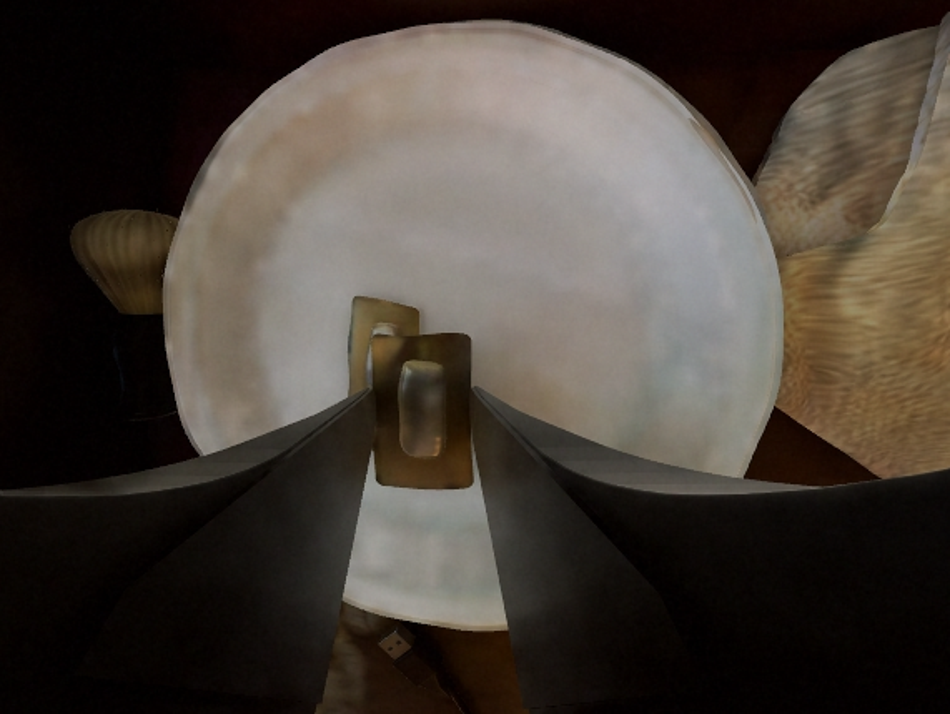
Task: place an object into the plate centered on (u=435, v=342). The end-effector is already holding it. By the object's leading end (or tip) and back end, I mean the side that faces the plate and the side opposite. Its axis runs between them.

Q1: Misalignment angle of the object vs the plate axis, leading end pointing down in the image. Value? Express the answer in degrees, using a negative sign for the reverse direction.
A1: -9

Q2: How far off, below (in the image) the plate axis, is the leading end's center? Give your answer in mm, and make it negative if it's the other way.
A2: 23.2

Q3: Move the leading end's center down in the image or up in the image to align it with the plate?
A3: up

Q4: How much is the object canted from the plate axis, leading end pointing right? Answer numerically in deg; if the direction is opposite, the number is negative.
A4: -6

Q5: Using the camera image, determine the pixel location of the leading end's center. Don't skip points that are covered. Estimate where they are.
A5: (421, 413)

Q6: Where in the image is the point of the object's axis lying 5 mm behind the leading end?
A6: (420, 420)

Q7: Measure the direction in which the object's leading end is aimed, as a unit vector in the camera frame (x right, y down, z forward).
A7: [0.04, -0.17, 0.98]

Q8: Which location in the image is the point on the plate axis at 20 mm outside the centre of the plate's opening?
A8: (430, 347)

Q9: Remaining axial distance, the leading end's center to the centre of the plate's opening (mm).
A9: Unclear when looking along the axis: roughly 14 to 29 mm. A look from the side would help.

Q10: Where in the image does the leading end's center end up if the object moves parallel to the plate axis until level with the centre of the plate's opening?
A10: (427, 396)

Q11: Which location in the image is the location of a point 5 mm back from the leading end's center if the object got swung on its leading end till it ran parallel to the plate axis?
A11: (419, 417)

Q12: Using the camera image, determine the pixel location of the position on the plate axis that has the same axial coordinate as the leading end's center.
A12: (430, 348)
